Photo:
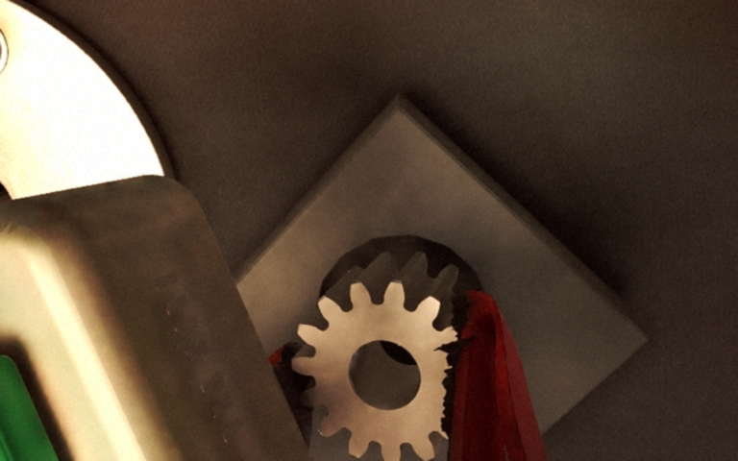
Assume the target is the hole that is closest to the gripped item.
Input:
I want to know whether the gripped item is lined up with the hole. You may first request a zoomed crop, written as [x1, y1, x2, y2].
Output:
[250, 131, 580, 461]
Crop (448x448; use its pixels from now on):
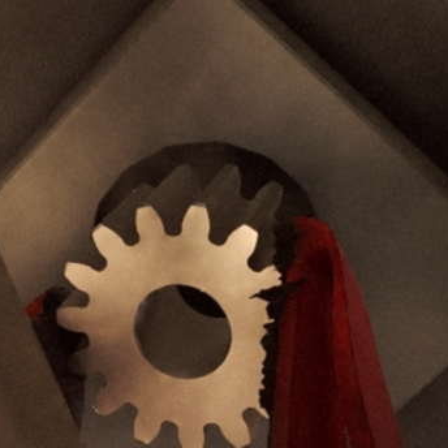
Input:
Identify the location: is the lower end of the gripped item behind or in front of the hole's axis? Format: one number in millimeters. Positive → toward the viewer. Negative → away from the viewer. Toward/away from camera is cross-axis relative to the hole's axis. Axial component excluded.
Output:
-1
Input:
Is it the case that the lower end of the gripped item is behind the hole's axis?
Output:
yes
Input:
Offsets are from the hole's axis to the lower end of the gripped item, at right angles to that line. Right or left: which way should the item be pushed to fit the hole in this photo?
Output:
It should be pushed to the left.
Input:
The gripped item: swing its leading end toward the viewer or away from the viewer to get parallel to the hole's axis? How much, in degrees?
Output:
3 degrees toward
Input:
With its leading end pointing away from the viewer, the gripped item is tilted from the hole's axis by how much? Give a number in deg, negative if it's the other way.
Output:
+3
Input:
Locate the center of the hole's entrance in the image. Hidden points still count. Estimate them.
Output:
(205, 254)
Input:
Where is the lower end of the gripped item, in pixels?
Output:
(215, 277)
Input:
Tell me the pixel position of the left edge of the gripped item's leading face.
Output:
(102, 267)
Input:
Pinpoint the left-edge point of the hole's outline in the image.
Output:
(87, 253)
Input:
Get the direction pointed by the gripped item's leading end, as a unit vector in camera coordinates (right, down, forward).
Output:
[0.26, -0.21, 0.94]
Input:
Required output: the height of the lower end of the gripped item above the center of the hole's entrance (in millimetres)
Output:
8
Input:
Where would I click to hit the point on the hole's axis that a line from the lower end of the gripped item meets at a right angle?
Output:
(204, 271)
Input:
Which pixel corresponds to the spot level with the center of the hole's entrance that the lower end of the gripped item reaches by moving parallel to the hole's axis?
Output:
(215, 259)
